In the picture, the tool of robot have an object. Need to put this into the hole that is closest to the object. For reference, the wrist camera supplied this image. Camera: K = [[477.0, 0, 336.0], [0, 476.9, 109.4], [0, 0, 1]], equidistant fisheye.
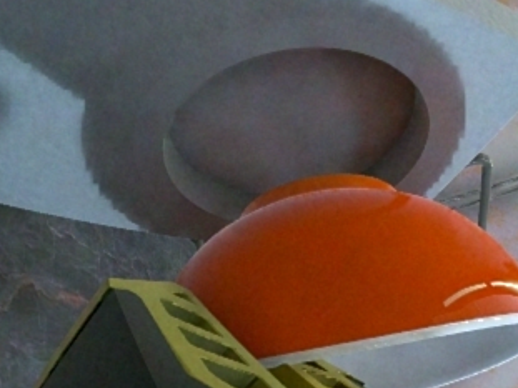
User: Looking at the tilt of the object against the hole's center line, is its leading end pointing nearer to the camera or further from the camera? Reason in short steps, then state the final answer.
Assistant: If it were straight, the object would be seen about 59° from end-on
It's seen about 62° from end-on
Its rear end leans 62 - 59 = 3° further from the camera, so its leading end points nearer to the camera
So: Nearer
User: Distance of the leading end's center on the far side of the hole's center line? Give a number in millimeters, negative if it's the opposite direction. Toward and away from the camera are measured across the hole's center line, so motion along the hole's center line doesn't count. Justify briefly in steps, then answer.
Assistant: Leading end at [320, 218], hole at [299, 155]
Gap along the axis ≈ 12.9 mm
Pushed straight in, it lands at [314, 186]
Its miss has a component of 33.3 px further from the camera
Scale that way ≈ 1.81 px/mm
Offset = 33.3 / 1.81 = 18.4 mm
So: 18.4
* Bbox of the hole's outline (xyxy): [162, 48, 428, 226]
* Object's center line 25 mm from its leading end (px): [333, 288]
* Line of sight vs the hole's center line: 51 deg
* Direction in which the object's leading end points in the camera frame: [-0.17, -0.74, 0.65]
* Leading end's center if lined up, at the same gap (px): [305, 188]
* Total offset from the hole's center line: 18.5 mm
